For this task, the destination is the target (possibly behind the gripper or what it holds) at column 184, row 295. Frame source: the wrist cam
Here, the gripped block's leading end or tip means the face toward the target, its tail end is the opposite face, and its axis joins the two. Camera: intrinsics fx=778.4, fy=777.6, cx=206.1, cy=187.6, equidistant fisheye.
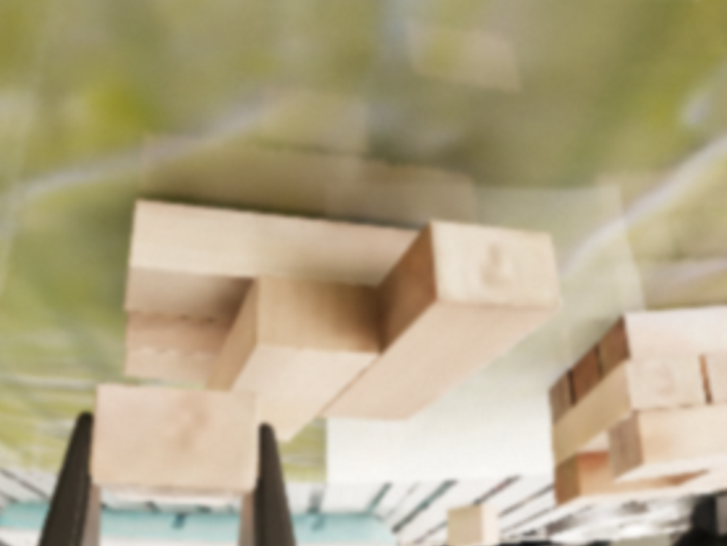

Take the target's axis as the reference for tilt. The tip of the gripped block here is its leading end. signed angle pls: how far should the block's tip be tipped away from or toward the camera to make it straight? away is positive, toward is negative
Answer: +6.2°
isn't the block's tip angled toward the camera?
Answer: yes
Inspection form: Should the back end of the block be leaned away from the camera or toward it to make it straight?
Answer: The back end should be leaned 6.2° toward the camera.
